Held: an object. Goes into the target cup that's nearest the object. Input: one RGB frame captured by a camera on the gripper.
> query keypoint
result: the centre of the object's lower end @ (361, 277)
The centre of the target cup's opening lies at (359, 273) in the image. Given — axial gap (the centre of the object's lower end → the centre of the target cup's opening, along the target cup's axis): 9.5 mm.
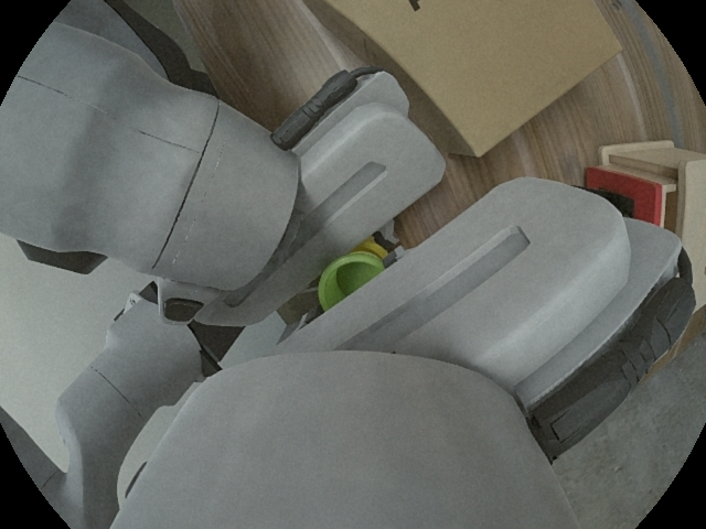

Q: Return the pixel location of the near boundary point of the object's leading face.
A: (367, 251)

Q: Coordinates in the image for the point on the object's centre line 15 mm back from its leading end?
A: (360, 283)

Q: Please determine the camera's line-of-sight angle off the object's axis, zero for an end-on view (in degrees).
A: 17

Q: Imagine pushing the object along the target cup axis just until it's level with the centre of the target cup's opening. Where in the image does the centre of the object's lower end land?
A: (362, 271)

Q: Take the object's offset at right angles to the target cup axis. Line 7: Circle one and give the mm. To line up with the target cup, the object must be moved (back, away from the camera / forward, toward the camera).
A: Back, away from the camera, 2 mm

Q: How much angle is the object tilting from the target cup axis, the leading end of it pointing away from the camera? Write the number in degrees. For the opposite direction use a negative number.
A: 11

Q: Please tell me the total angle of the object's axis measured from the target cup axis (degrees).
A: 11
